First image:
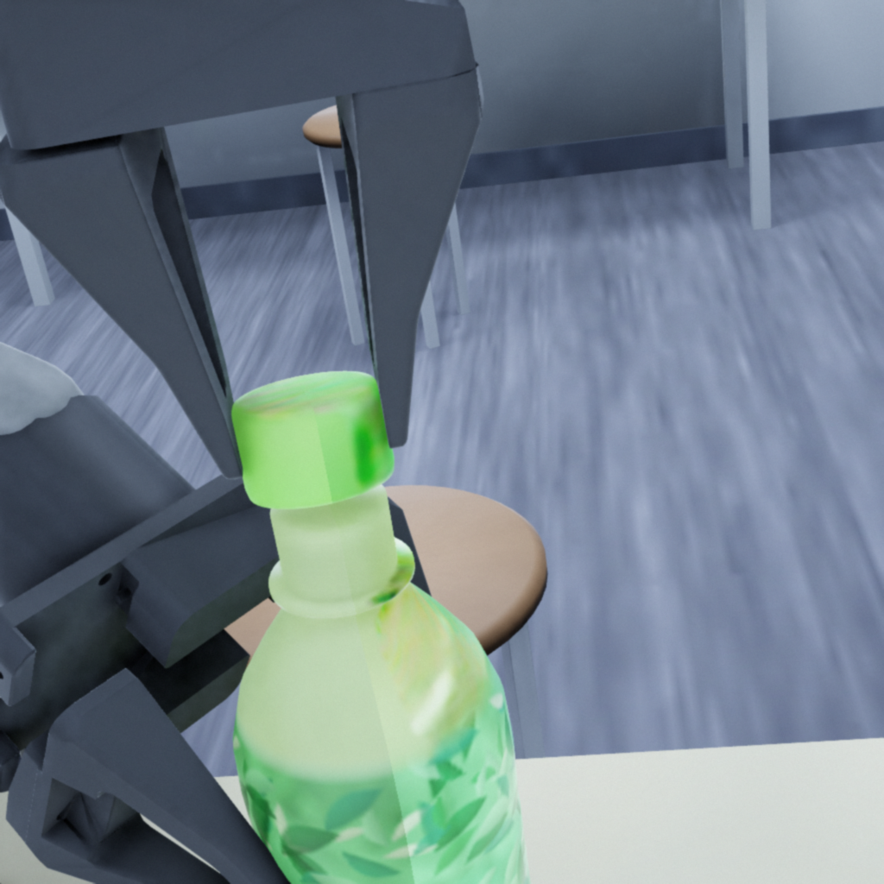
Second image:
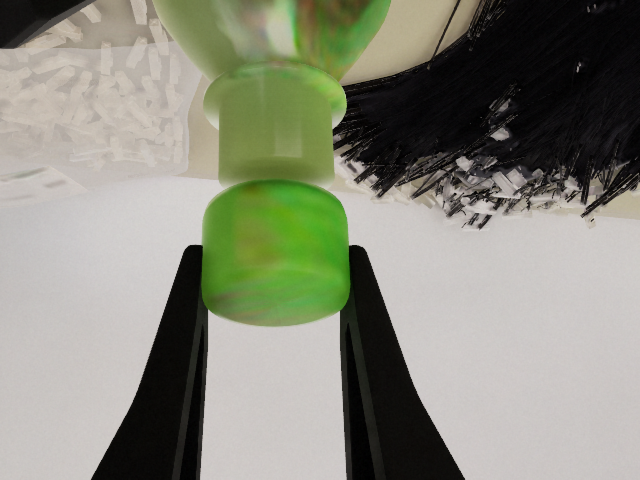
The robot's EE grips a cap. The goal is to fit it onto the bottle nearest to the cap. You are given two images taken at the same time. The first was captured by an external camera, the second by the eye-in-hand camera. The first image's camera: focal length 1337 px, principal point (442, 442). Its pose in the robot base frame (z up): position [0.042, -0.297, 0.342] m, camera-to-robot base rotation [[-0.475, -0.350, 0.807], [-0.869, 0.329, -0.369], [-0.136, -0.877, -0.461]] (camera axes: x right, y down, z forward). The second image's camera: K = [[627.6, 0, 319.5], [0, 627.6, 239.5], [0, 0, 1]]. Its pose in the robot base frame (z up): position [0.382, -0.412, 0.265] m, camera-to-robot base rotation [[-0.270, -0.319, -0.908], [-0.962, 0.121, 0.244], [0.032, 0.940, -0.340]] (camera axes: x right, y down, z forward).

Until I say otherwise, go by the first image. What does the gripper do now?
Tilt the cap's tail end 10° closer to the camera, pivoting on its leading end. Shift the cap 0.0037 m farther from the camera. Then guide it straight on.
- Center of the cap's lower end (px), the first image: (321, 480)
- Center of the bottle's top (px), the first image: (328, 502)
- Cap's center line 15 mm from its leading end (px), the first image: (307, 409)
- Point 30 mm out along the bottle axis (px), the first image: (301, 370)
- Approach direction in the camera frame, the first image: [0.14, 0.88, 0.46]
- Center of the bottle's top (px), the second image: (276, 180)
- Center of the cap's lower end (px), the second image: (275, 219)
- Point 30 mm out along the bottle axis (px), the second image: (278, 321)
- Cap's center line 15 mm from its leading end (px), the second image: (275, 283)
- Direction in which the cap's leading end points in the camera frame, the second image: [-0.04, -0.87, 0.49]
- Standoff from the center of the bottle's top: 0.0073 m
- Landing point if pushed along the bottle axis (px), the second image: (275, 187)
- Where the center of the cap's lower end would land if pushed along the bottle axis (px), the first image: (328, 511)

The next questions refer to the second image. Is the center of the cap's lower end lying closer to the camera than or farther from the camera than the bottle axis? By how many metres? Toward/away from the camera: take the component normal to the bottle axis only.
Farther, 0.0037 m
